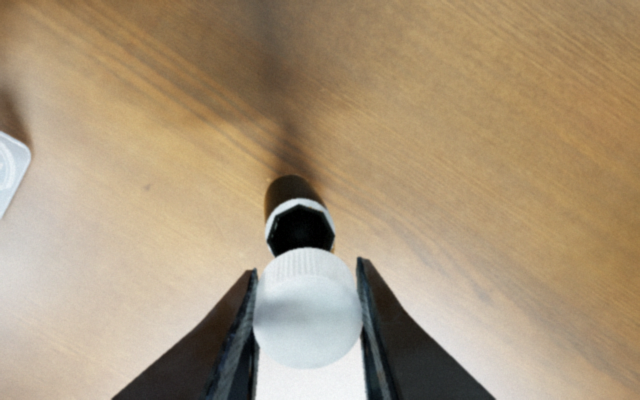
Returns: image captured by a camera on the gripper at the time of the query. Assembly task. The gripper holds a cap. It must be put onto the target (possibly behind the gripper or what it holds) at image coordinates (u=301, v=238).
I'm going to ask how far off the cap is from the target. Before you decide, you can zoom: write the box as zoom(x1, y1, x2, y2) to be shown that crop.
zoom(210, 170, 430, 390)
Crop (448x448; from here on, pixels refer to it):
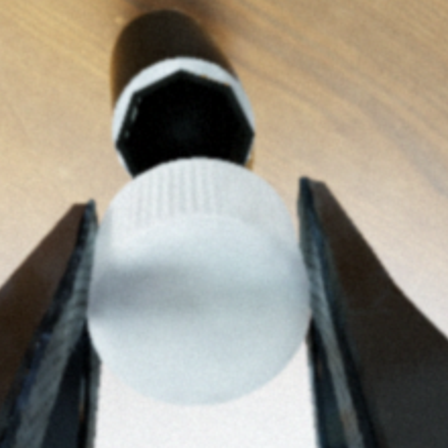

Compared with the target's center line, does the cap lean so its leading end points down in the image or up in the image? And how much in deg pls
up, 15°

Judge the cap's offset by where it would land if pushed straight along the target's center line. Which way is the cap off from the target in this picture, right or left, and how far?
Right, 1 mm

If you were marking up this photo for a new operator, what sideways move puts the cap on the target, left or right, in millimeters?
Left, 1 mm

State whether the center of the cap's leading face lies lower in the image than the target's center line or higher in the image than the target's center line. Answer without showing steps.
lower

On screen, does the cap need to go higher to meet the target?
Yes

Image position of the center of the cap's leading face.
x=196, y=249

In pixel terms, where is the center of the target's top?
x=185, y=139

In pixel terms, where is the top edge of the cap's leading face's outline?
x=197, y=157

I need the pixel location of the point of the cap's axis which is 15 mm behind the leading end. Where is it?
x=201, y=311

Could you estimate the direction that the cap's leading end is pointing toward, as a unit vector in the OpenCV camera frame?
[-0.08, -0.27, 0.96]

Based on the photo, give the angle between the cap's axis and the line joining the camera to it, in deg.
32°

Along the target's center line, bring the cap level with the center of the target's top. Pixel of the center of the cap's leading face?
x=193, y=218

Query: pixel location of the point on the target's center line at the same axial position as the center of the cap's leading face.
x=187, y=155
